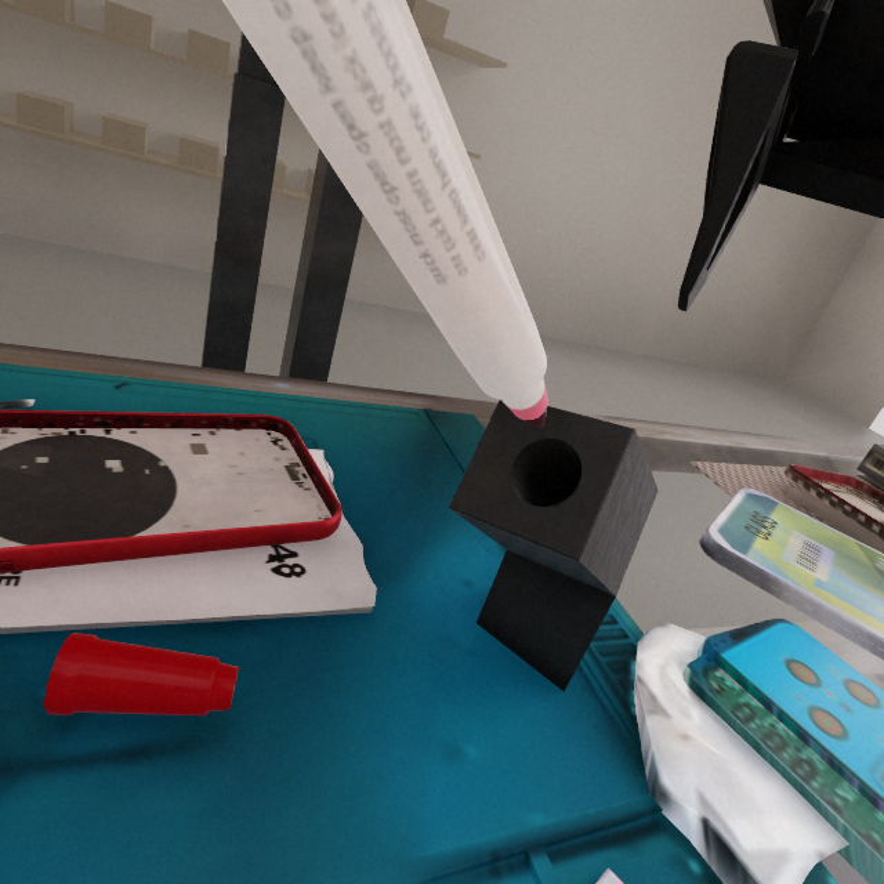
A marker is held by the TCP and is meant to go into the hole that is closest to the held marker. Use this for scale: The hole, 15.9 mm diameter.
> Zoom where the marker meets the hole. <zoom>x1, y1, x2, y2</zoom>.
<zoom>400, 260, 680, 540</zoom>
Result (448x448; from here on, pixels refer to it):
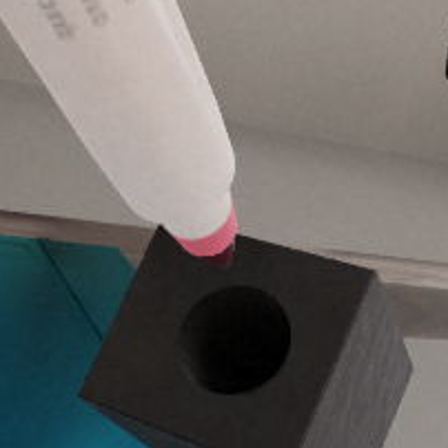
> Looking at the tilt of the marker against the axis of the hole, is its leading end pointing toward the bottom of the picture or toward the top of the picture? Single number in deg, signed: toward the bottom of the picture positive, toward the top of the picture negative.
-1
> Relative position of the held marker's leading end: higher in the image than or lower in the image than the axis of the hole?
Higher
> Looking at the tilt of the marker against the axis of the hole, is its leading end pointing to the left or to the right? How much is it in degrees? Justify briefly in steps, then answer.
Leading end at (223, 261)
30 mm back along its center line: (153, 127)
If it were straight, that would be at (131, 128)
The difference has a component of 22.1 px to the right
At about 10.53 px/mm, that's 22.1 / 10.53 = 2.1 mm
Its back end leans asin(2.1 / 30) = 4° that way, so its leading end points to the left
Answer: Left, 4 deg
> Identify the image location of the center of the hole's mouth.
(232, 339)
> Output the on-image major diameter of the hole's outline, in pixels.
117 px
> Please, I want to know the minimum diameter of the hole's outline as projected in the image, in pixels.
105 px
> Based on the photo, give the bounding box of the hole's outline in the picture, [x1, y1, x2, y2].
[177, 285, 291, 394]
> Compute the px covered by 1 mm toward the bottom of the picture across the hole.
6.7
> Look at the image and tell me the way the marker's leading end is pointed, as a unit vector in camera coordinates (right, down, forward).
[0.36, 0.38, 0.85]
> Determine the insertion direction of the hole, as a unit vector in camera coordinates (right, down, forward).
[0.42, 0.39, 0.82]
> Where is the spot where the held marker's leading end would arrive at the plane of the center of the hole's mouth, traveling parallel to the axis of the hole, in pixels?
(266, 322)
